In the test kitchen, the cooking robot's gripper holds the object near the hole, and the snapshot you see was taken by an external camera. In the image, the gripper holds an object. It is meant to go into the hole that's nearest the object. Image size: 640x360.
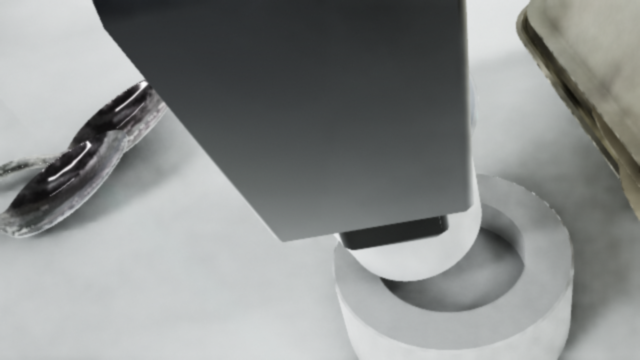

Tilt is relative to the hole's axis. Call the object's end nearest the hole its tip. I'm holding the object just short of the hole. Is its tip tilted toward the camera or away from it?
Away from the camera.

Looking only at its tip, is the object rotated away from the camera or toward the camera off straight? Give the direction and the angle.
Away from the camera, 10.7°

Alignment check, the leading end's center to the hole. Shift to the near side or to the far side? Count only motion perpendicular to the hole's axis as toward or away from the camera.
Near side

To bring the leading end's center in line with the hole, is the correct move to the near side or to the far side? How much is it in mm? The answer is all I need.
Near side, 7 mm

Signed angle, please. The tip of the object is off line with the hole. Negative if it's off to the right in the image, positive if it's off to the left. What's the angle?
-9.7°
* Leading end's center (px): (412, 220)
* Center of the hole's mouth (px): (448, 251)
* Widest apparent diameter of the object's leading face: 138 px
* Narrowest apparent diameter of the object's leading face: 114 px
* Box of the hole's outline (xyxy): [374, 198, 526, 312]
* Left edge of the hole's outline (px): (373, 259)
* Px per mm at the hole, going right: 3.8
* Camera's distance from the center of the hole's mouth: 19.8 cm
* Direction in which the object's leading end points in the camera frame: [0.35, 0.56, 0.75]
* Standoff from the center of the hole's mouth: 6 mm
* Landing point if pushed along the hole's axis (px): (414, 234)
